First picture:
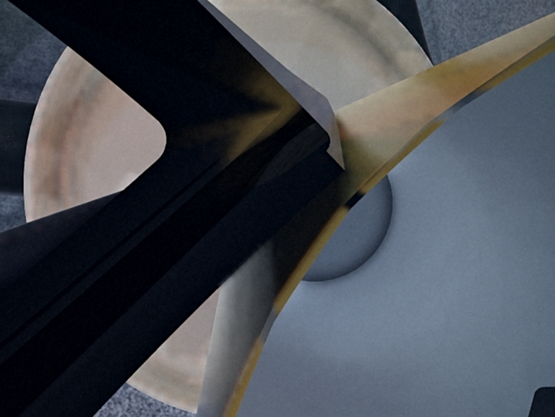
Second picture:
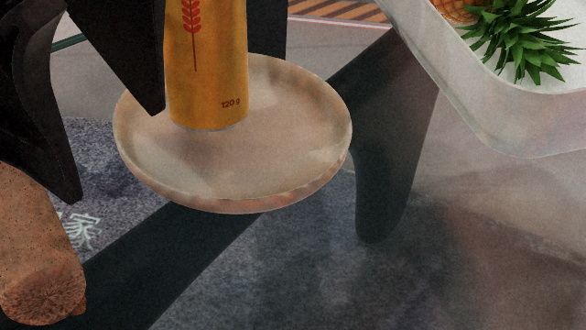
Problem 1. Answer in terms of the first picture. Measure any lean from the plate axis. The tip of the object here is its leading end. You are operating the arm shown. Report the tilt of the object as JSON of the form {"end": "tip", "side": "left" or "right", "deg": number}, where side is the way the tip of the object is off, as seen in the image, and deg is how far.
{"end": "tip", "side": "right", "deg": 6.5}
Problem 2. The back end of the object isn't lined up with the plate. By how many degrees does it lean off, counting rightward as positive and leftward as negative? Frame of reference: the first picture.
-6.5°
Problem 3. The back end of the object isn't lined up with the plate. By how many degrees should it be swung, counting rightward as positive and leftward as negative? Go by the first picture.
+6.5°
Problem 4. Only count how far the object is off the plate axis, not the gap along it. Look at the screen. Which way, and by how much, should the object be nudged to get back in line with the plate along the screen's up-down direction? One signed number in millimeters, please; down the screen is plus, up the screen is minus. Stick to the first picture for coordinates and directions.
-8.6 mm
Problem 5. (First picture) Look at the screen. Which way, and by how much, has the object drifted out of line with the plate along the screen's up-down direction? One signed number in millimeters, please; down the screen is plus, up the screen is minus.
+8.6 mm
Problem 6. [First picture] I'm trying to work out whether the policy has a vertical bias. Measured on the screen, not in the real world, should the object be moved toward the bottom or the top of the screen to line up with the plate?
Top
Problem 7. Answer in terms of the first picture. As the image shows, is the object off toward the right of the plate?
Yes
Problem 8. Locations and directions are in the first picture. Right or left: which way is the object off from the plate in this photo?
It's off to the right.
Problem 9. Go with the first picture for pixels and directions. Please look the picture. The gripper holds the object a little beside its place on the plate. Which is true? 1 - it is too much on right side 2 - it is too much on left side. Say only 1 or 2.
1
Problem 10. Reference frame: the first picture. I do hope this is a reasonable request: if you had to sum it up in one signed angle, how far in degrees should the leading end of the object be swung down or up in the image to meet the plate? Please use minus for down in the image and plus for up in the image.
-7.3°
